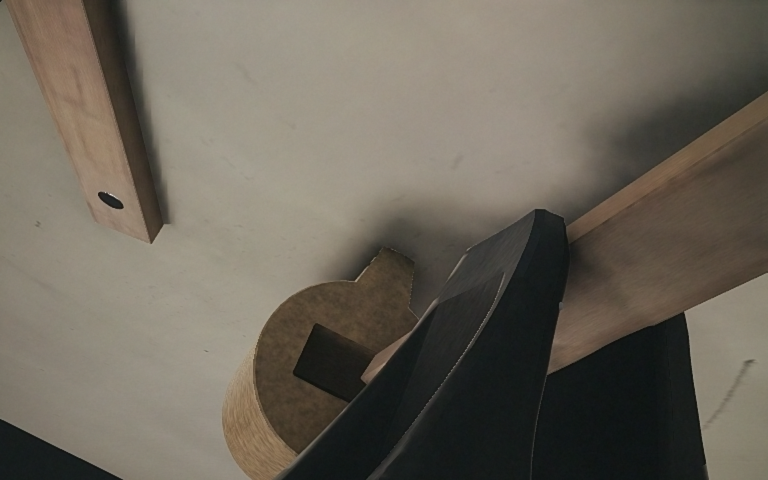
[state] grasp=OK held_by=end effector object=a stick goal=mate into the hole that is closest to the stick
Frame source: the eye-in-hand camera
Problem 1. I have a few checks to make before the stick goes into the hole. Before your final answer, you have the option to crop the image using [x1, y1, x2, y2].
[180, 120, 540, 480]
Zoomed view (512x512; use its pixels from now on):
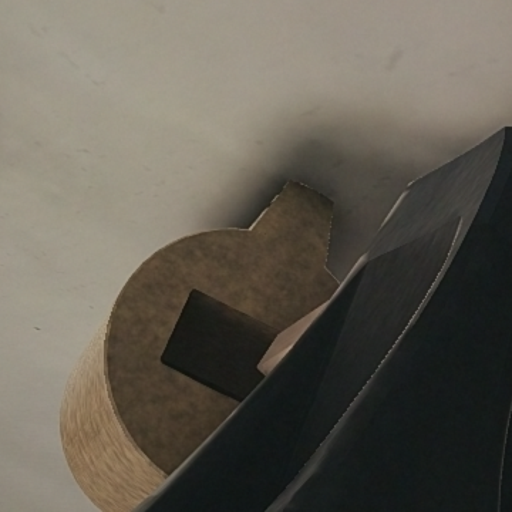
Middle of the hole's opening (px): (244, 358)
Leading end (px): (310, 389)
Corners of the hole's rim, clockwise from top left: (192, 287), (325, 353), (298, 430), (158, 363)
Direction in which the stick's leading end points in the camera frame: [-0.50, 0.45, 0.74]
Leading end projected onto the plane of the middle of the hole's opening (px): (300, 396)
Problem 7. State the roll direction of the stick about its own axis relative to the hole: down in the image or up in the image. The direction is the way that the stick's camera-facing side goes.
Up
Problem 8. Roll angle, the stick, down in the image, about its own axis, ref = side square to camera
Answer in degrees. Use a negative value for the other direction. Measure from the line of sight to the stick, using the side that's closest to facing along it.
24
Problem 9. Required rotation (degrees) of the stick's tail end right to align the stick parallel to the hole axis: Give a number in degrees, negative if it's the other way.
-11
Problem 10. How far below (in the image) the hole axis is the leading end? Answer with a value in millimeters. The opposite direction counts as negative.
5.1
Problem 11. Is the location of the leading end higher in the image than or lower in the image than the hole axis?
Lower
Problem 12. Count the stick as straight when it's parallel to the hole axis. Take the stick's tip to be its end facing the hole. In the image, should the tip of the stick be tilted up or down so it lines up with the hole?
up
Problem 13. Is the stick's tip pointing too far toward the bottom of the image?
Yes
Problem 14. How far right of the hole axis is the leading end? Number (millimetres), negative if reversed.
8.9
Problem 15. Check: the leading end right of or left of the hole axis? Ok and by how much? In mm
Right, 8.9 mm
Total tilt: 12 degrees
